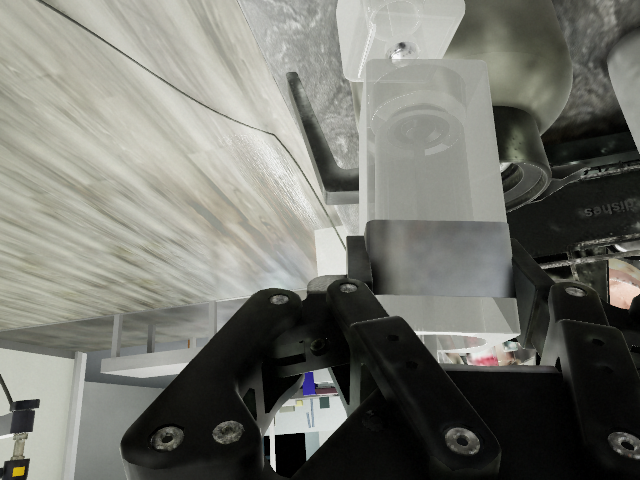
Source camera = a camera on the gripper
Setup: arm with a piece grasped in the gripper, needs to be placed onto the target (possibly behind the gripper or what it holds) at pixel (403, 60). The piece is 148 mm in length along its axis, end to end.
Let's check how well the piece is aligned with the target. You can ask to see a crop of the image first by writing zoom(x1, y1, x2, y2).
zoom(330, 0, 520, 190)
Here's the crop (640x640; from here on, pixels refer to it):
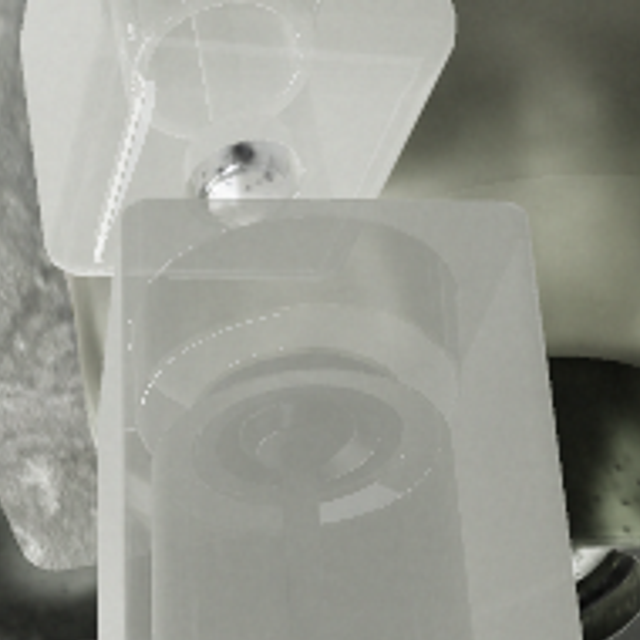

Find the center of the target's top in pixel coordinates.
[246, 202]

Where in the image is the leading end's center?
[290, 327]

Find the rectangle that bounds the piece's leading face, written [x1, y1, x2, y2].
[95, 192, 535, 436]

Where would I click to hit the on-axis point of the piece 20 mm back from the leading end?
[298, 461]

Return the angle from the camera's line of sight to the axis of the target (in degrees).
49 degrees

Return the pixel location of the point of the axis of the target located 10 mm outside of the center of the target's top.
[257, 260]

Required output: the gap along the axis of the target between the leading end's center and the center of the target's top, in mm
25.1 mm

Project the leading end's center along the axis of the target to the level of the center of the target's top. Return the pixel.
[261, 176]

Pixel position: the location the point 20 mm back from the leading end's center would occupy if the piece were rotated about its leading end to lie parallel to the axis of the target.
[315, 459]

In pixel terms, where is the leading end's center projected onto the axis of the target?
[274, 351]

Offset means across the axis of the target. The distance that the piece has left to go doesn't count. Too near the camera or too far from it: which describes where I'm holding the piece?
Too near the camera.

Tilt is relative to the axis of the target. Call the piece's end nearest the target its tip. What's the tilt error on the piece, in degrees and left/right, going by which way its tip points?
6° right

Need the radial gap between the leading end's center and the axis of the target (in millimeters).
4.8 mm
